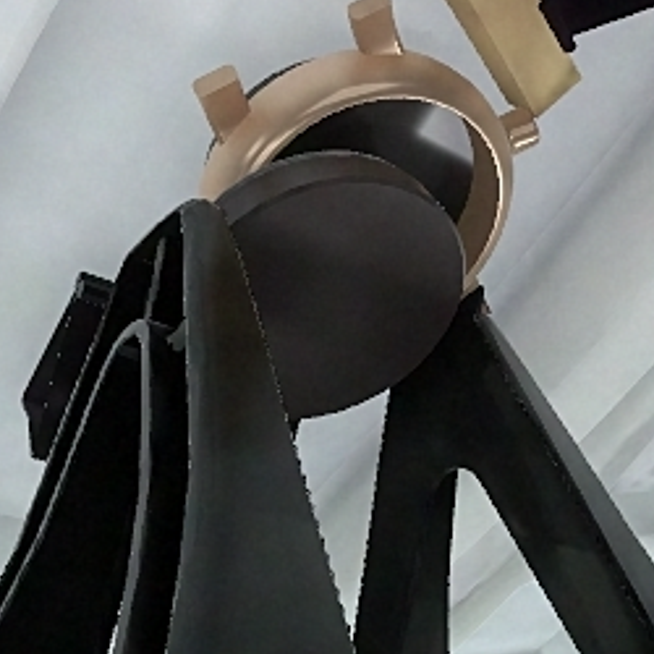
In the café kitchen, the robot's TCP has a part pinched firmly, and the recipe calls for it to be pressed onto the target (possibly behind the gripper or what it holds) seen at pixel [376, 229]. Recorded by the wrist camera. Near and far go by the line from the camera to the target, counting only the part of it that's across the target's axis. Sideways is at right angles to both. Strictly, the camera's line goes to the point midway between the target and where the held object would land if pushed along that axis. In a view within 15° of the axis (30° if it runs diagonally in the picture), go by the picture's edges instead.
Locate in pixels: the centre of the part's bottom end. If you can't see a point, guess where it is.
(310, 278)

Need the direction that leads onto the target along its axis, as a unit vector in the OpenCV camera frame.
[-0.35, -0.58, 0.74]

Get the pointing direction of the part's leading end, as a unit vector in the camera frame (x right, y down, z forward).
[-0.35, -0.58, 0.74]

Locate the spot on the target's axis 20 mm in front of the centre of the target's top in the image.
(448, 333)

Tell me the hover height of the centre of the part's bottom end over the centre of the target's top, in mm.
2.0 mm

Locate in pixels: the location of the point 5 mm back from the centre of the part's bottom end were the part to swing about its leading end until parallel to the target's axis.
(324, 303)

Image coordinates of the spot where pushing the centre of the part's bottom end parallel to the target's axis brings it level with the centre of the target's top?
(305, 268)

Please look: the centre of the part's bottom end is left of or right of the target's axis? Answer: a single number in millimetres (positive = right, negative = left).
-9.8

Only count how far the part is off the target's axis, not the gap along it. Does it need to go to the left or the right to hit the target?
right
